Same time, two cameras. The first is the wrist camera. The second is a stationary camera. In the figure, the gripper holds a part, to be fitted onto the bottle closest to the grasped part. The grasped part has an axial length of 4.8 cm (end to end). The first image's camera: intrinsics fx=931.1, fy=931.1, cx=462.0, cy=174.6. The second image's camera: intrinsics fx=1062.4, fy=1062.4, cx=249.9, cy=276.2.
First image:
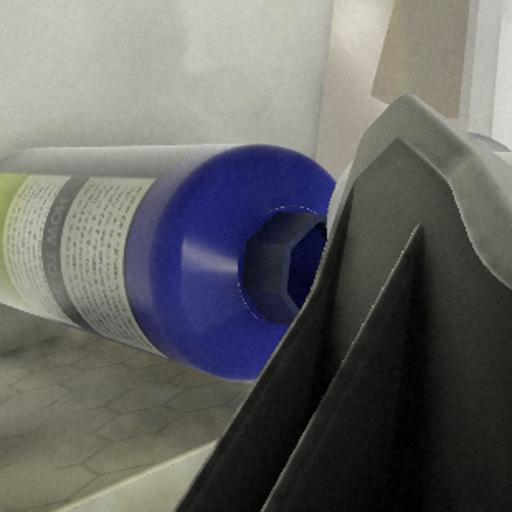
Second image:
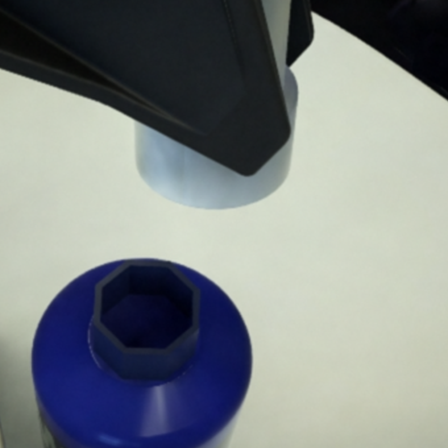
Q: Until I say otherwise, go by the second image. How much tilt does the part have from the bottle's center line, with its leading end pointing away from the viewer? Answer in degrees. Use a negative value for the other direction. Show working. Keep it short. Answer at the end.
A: Leading end at (213, 159)
10 mm back along its center line: (214, 115)
If it were straight, that would be at (218, 127)
The difference has a component of 12.4 px away from the viewer
At about 4.53 px/mm, that's 12.4 / 4.53 = 2.7 mm
Its rear end leans asin(2.7 / 10) = 16° that way, so its leading end points toward the viewer
Answer: -16
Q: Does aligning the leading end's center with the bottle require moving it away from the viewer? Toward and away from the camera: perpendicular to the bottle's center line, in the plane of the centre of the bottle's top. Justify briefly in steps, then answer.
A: The second image: leading end at (213, 159), bottle at (146, 306)
The first image: leading end at (412, 224), bottle at (331, 273)
Let g be the gap along the axis, d the offset away from the second image's camera, and s the offset to the right in the second image
s ≈ 9.6 mm
In the second image it looks 28.2 mm out along the axis: 0.45 g + 0.89 d - 0.04 s = 28.2
In the first image it looks 11.3 mm out along the axis: 0.59 g - 0.81 d = 11.3
Solving: g = 37.3 mm, d = 13.2 mm
Answer: no
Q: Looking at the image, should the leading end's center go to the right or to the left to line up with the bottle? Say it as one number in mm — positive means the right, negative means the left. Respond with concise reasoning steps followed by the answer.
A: Leading end at (213, 159), bottle at (146, 306)
Gap along the axis ≈ 37.4 mm
Pushed straight on, it lands at (197, 256)
Its miss has a component of 44.9 px to the right
Scale that way ≈ 4.69 px/mm
Offset = 44.9 / 4.69 = 9.6 mm
Answer: -9.6
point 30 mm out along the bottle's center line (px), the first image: (434, 289)
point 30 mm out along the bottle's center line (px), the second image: (152, 234)
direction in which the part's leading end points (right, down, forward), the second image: [-0.06, 0.70, 0.71]
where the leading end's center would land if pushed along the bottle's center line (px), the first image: (281, 213)
